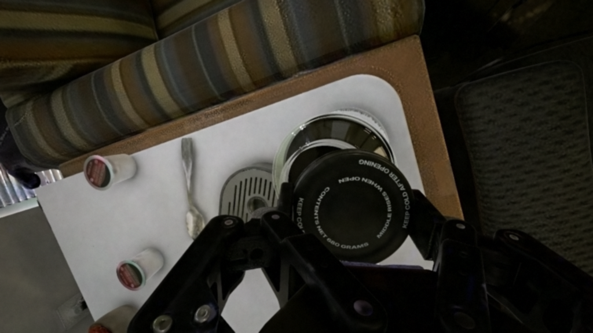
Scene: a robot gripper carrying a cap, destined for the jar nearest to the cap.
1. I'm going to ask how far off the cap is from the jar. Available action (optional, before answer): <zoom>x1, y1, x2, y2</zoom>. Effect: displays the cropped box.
<zoom>240, 60, 490, 310</zoom>
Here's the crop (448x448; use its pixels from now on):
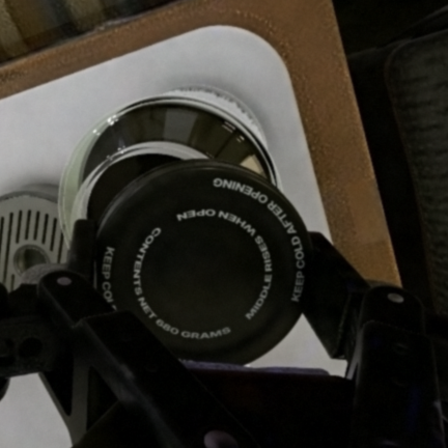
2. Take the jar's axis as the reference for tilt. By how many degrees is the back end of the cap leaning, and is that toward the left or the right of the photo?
13.4°, toward the right.
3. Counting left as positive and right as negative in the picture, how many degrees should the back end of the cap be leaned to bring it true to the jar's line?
13.4°
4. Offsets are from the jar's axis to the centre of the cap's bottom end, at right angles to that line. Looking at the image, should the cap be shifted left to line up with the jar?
Yes
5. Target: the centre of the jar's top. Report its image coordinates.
[153, 234]
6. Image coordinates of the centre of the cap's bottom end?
[196, 264]
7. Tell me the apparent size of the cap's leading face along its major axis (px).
217
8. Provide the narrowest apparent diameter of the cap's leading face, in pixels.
201
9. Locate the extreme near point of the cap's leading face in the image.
[231, 161]
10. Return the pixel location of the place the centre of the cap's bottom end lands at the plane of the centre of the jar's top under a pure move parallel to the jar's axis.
[199, 250]
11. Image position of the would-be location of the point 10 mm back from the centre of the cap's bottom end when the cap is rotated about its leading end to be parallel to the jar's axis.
[194, 276]
